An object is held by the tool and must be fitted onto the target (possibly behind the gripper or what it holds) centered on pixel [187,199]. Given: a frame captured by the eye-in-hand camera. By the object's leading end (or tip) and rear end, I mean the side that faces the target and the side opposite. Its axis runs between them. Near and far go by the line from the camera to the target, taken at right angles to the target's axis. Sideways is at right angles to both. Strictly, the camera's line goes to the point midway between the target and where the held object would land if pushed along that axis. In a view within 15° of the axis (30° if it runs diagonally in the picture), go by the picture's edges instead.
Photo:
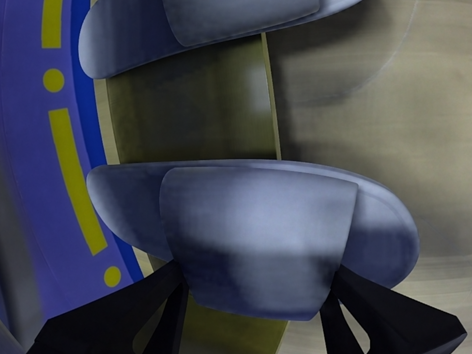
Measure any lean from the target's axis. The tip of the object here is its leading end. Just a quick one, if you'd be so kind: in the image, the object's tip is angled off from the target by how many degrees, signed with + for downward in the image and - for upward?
-8°
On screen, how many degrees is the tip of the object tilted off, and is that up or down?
8°, up
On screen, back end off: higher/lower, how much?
Lower, 8°
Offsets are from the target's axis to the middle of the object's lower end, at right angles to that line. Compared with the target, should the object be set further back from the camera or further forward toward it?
Further back
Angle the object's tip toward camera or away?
away
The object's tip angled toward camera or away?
toward
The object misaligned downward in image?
Yes
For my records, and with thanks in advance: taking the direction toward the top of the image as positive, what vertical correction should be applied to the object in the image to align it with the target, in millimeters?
+23.4 mm
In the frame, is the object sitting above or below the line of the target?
Below
